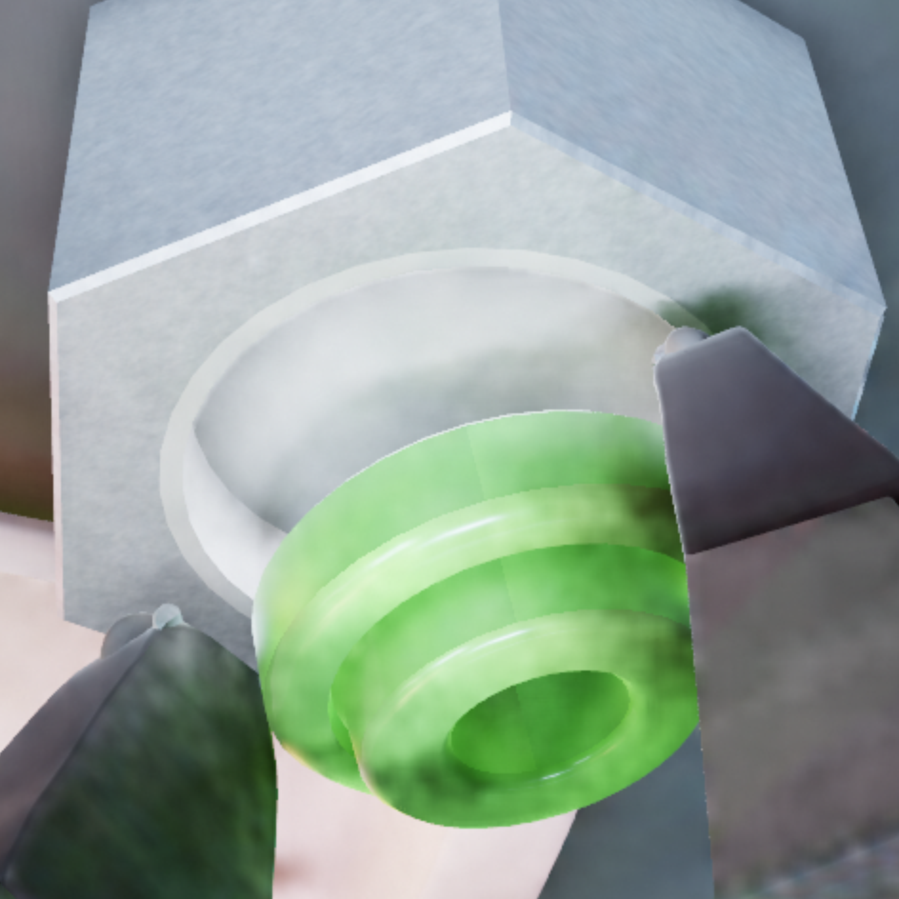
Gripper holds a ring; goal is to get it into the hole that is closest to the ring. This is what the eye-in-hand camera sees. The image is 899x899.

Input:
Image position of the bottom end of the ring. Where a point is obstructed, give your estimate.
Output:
(498, 565)
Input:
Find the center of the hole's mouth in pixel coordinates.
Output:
(461, 472)
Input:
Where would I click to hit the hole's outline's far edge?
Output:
(476, 646)
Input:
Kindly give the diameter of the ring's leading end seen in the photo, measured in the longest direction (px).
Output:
504 px
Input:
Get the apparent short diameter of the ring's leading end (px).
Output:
284 px
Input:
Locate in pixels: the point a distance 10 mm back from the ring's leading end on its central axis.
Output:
(531, 691)
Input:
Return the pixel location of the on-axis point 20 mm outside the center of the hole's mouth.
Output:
(479, 717)
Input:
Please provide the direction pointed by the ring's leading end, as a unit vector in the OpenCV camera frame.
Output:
[-0.28, -0.65, 0.71]
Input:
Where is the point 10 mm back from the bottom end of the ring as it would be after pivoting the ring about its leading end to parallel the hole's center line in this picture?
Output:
(509, 687)
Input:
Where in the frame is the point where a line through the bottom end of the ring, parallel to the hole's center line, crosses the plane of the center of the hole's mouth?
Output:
(493, 507)
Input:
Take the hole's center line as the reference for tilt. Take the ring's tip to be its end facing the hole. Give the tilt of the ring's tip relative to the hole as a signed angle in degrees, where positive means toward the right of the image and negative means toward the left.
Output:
-8°
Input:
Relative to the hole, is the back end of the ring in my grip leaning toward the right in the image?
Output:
Yes
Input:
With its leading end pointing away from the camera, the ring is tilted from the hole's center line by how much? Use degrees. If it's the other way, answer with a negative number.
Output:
-5
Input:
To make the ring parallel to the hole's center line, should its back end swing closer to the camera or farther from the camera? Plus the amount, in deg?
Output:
Closer, 5°
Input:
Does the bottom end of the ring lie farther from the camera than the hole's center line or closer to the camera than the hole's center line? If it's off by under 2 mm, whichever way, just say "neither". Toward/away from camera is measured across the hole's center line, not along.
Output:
Farther
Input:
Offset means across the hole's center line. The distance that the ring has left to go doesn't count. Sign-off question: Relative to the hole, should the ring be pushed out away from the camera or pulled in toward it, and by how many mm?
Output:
In toward the camera, 4.0 mm
